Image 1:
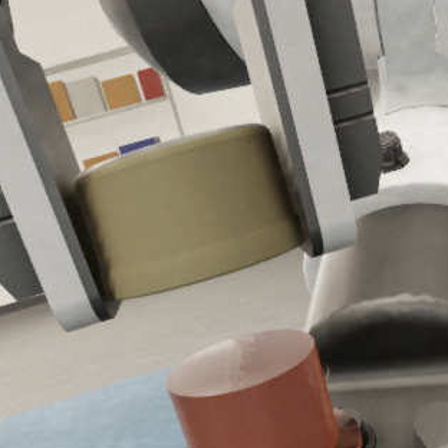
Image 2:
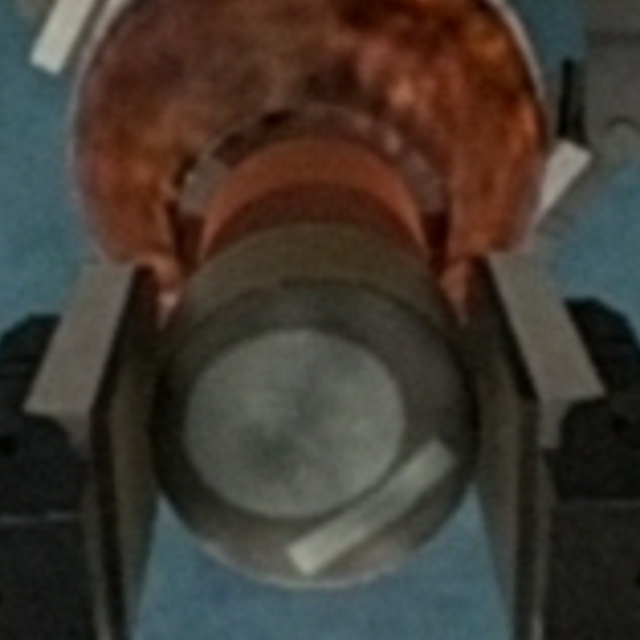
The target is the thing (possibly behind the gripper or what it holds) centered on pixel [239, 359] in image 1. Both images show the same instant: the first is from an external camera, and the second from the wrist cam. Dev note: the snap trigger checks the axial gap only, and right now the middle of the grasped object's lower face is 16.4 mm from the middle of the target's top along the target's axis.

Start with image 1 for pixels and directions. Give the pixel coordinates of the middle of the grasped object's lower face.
(208, 268)

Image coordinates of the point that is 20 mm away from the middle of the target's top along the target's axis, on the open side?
(203, 242)

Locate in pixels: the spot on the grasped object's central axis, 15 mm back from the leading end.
(177, 170)

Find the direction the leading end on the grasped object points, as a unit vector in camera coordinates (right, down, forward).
[0.27, 0.94, 0.20]

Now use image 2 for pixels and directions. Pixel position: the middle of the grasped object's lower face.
(313, 376)

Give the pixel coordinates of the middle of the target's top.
(314, 293)

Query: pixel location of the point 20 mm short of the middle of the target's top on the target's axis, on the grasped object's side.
(318, 368)

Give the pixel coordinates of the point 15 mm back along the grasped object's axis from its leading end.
(315, 430)

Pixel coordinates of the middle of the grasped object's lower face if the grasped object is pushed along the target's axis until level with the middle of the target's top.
(310, 314)

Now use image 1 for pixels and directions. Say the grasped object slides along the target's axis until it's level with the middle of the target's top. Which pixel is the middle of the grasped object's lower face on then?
(238, 365)

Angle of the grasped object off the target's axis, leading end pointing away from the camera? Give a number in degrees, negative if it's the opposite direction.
-5

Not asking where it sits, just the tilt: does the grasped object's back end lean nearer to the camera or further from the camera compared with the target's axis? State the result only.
further

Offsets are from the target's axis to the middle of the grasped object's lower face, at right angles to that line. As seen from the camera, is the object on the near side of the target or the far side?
near

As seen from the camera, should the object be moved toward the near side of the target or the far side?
far
